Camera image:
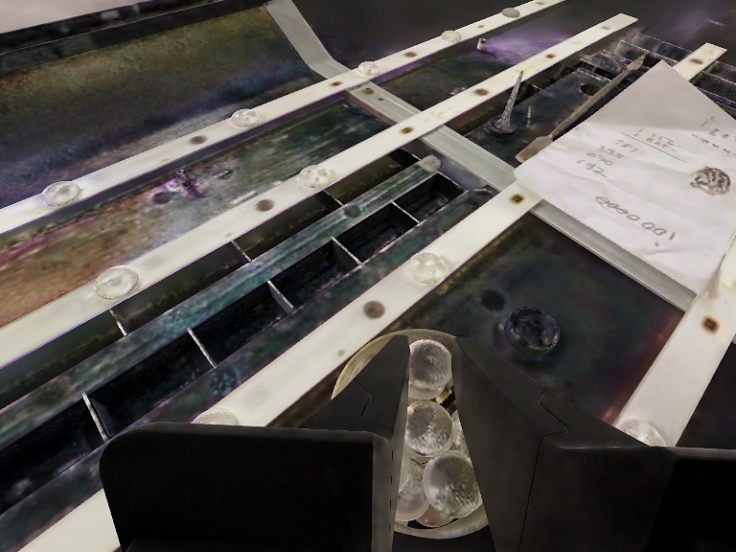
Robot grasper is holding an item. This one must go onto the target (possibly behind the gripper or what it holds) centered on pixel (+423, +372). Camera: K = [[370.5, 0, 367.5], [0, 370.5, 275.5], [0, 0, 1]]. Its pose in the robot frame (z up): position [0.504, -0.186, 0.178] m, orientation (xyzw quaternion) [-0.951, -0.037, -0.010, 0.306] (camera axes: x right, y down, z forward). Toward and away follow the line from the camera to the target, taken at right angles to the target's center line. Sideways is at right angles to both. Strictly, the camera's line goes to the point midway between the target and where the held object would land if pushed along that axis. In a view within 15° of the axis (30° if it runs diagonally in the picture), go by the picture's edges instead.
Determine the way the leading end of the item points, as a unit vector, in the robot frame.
[0.04, 0.10, -0.99]
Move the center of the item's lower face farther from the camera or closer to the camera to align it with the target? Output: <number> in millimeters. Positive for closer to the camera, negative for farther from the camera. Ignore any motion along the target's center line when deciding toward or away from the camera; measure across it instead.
0.1
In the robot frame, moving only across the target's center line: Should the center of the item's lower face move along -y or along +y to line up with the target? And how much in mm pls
0.0 mm
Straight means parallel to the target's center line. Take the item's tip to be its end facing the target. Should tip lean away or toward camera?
toward
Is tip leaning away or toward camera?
away
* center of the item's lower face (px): (427, 364)
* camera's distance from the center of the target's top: 12.4 cm
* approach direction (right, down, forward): [-0.04, 0.58, 0.81]
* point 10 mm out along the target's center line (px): (429, 359)
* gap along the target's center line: 6.1 mm
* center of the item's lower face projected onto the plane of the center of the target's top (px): (424, 372)
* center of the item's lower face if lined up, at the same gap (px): (427, 364)
